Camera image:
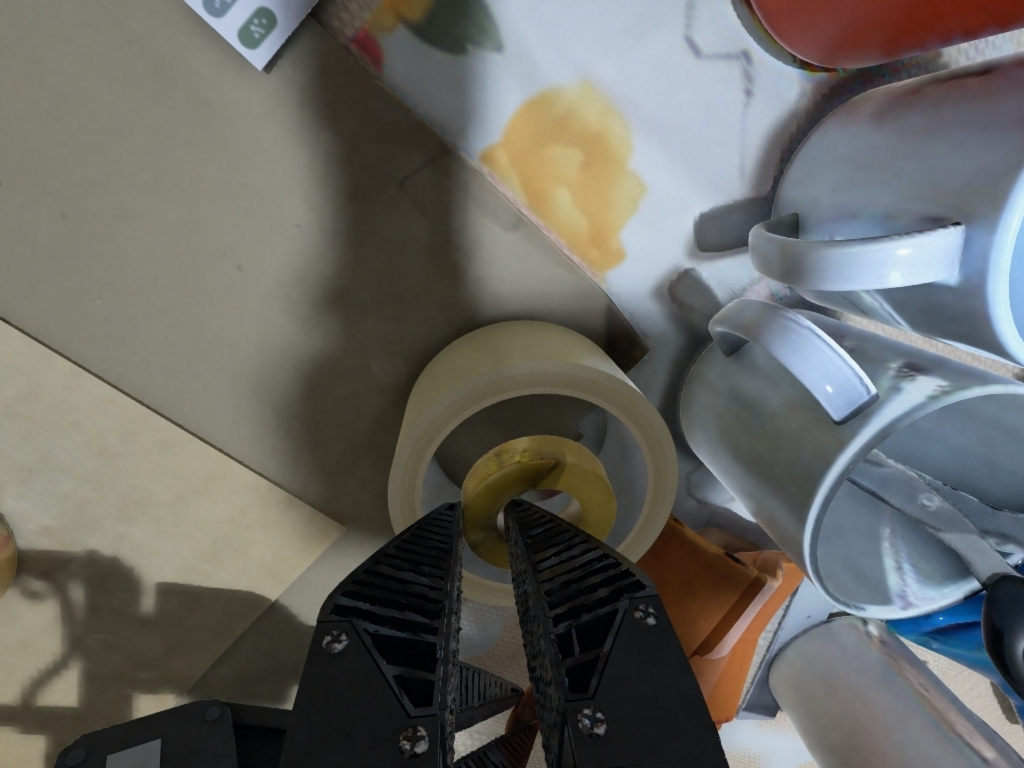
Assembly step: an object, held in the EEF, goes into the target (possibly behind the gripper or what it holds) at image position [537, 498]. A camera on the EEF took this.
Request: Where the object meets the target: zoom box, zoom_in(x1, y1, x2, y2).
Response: zoom_in(290, 170, 780, 660)
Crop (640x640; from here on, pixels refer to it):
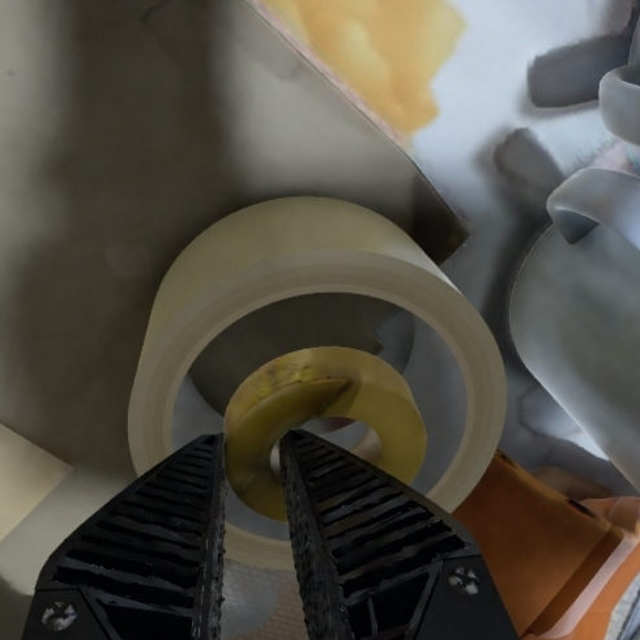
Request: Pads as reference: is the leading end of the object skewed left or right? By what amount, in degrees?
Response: 0°
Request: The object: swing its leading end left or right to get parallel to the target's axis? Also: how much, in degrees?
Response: 2° left
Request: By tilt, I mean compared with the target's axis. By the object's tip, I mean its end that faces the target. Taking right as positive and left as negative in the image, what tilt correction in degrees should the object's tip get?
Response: -2°
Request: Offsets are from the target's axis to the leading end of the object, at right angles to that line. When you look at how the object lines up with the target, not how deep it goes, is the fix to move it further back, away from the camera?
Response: Yes
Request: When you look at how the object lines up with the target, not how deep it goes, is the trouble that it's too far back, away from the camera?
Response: No
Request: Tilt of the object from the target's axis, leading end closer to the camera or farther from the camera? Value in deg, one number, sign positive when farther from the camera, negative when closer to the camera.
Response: -8
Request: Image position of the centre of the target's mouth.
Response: (322, 428)
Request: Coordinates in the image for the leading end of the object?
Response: (319, 422)
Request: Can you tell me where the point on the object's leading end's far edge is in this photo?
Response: (335, 484)
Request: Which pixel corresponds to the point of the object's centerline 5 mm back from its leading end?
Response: (322, 437)
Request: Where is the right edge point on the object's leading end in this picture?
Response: (412, 400)
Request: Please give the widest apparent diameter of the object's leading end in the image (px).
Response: 192
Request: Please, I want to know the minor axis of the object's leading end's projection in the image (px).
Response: 140
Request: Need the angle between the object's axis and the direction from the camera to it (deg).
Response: 45
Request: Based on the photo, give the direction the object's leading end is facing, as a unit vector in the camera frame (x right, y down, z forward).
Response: [-0.10, -0.51, 0.85]
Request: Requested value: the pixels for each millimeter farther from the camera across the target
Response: 3.2
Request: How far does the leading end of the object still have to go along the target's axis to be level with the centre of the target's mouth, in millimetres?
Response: 4 mm
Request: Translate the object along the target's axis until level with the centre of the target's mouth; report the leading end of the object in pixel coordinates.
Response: (317, 413)
